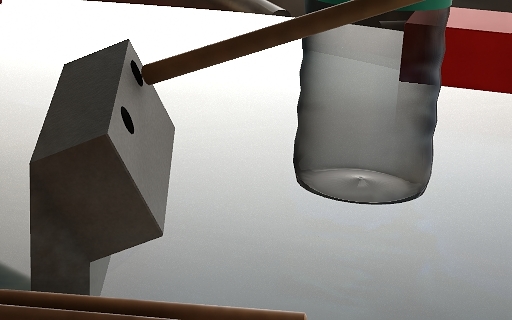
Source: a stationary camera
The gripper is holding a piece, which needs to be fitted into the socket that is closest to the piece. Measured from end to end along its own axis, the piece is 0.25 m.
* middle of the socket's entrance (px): (136, 73)
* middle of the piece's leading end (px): (144, 75)
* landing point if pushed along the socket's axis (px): (138, 78)
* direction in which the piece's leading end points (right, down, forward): [-0.92, 0.25, 0.32]
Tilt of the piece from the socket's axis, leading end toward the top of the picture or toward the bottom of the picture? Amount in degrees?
up, 4 degrees
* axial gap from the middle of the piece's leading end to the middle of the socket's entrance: 2.5 mm
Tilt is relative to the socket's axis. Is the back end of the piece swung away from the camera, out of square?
No
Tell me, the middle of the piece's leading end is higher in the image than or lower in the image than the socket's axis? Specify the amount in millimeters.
lower, 1.7 mm
